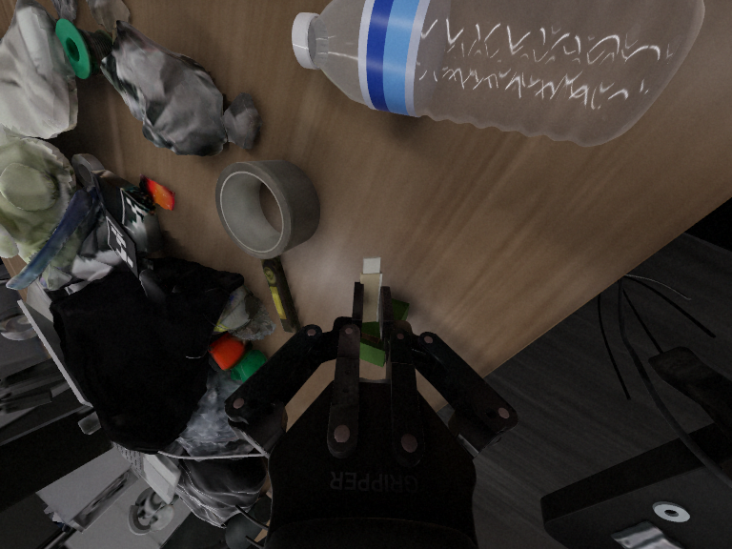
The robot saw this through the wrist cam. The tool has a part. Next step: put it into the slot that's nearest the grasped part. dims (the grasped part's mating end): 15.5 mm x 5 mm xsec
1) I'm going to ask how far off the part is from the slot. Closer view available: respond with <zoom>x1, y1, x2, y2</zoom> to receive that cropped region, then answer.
<zoom>280, 230, 430, 380</zoom>
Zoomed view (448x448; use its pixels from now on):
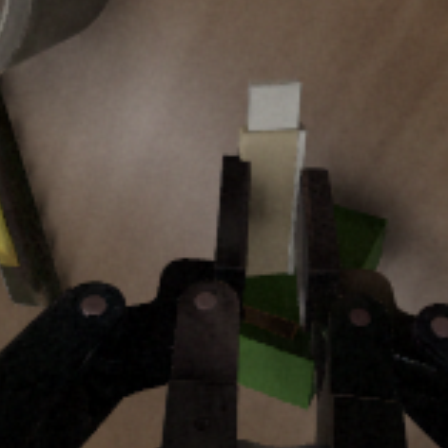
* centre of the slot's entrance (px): (266, 321)
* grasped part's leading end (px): (264, 271)
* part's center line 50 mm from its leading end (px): (273, 103)
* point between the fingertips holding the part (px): (268, 186)
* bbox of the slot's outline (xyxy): [237, 306, 295, 336]
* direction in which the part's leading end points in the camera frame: [-0.04, 0.87, 0.49]
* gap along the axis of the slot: 21.1 mm
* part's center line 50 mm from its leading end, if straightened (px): (278, 102)
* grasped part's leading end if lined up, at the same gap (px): (271, 262)
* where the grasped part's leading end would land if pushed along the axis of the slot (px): (258, 330)
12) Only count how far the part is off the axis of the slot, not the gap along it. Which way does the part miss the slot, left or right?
left
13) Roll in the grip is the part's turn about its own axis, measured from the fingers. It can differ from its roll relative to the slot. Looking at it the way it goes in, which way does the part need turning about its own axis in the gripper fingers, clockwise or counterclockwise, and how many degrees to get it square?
12° clockwise
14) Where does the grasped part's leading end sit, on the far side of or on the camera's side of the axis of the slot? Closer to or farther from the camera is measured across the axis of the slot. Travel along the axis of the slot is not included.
camera's side
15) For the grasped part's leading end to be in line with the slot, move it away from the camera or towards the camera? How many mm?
away, 4.1 mm
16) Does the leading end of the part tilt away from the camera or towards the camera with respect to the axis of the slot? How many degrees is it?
away, 1 degree
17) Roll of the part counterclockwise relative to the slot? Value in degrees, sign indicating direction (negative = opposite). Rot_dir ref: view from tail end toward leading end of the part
35
